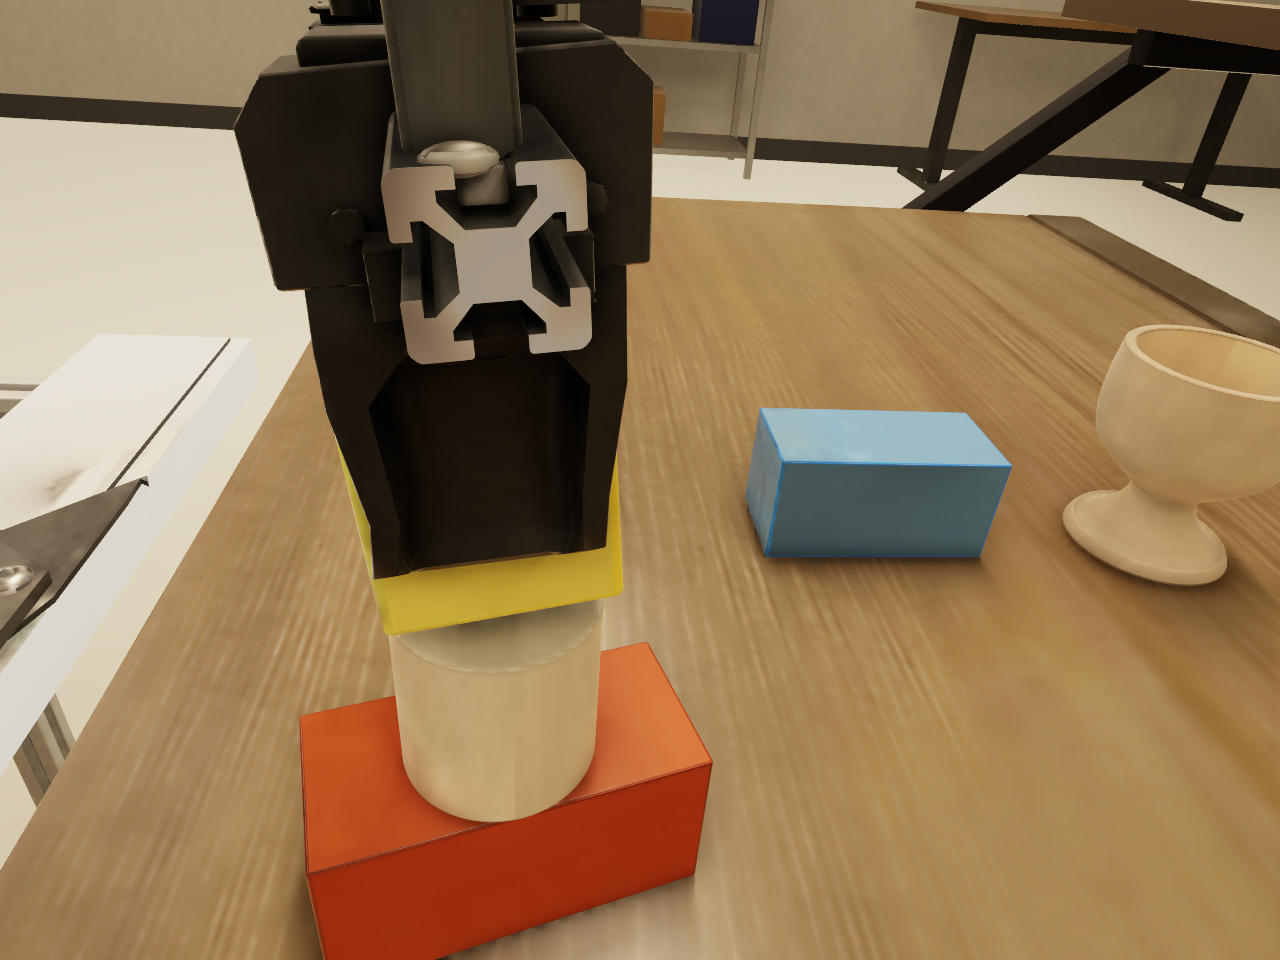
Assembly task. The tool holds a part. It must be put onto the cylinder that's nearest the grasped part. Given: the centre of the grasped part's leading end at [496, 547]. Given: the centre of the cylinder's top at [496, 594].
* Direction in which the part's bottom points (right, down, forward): [0.03, 0.84, 0.54]
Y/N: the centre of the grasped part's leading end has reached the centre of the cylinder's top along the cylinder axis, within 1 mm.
No
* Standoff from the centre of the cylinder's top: 7.5 mm
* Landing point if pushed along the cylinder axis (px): [497, 590]
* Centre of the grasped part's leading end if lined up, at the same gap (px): [495, 550]
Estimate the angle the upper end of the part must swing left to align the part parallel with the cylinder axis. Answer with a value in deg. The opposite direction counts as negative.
-6
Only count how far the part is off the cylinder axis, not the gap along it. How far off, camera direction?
0.7 mm too far from the camera.
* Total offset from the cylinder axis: 0.7 mm
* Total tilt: 6 degrees
